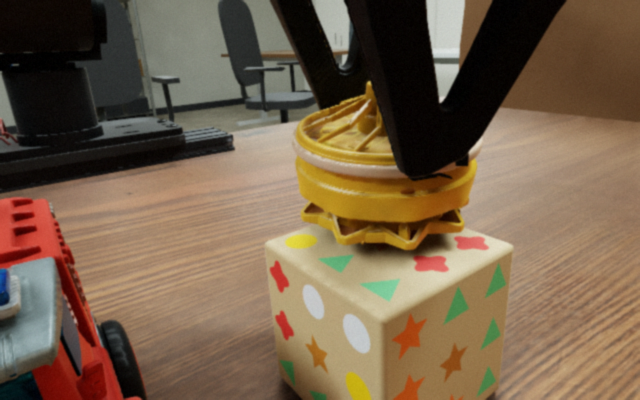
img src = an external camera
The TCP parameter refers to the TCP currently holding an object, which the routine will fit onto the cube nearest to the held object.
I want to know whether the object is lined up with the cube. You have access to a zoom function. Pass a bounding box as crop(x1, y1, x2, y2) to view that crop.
crop(180, 20, 560, 400)
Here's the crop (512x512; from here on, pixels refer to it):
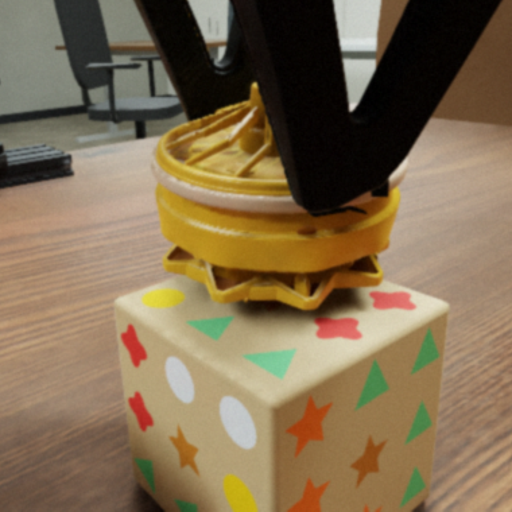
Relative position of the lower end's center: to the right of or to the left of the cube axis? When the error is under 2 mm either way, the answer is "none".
none
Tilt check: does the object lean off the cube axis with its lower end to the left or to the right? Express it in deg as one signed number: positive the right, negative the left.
-2
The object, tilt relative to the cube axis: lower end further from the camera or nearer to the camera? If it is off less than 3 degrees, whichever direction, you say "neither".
further
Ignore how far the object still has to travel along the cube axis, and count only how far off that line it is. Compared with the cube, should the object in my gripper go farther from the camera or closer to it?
It should go closer to the camera.
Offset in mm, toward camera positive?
-12 mm
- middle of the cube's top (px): [275, 298]
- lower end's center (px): [272, 249]
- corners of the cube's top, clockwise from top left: [111, 295], [275, 239], [454, 301], [274, 401]
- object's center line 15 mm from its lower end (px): [274, 185]
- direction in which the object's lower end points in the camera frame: [0.03, 0.89, 0.45]
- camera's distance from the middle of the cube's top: 12.1 cm
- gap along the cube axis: 6 mm
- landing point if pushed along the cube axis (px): [272, 274]
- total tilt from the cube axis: 6 degrees
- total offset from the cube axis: 12 mm
